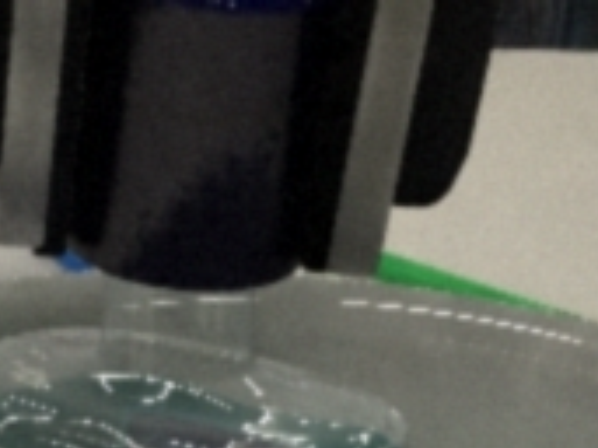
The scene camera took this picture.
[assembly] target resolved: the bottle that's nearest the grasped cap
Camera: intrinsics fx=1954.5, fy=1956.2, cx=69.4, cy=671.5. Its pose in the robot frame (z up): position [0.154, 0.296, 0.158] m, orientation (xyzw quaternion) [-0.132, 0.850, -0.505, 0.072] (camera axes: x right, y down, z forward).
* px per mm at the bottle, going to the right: 10.0
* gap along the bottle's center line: 12 mm
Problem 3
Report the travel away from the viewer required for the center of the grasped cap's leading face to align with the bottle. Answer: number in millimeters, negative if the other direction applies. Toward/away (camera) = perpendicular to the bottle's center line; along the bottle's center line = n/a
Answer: 2
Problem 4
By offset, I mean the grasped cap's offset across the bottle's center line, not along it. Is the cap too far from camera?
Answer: No
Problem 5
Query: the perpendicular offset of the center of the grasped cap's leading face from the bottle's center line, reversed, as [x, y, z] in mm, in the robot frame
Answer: [0.7, -1.6, 0.0]
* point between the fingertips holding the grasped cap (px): (182, 214)
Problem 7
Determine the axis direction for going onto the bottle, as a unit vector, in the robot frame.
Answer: [0.00, 0.00, -1.00]
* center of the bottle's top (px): (174, 355)
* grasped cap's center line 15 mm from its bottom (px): (200, 88)
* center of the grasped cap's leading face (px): (181, 243)
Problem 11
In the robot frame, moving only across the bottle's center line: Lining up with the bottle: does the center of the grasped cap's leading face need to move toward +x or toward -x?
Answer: +x
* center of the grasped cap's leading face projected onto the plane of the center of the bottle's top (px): (177, 361)
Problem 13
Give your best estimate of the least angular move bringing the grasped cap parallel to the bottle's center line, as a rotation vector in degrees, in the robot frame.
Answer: [4, 5, 0]
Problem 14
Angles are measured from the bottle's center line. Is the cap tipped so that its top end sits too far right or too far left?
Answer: right
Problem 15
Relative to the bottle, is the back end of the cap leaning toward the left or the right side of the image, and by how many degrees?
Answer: Toward the right side, 4 degrees
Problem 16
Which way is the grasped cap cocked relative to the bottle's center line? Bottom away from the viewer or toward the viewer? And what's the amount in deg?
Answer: away, 5°
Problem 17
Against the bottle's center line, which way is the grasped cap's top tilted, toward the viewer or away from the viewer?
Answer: toward
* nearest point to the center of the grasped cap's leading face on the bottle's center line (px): (178, 237)
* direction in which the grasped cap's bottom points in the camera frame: [-0.08, 0.82, 0.56]
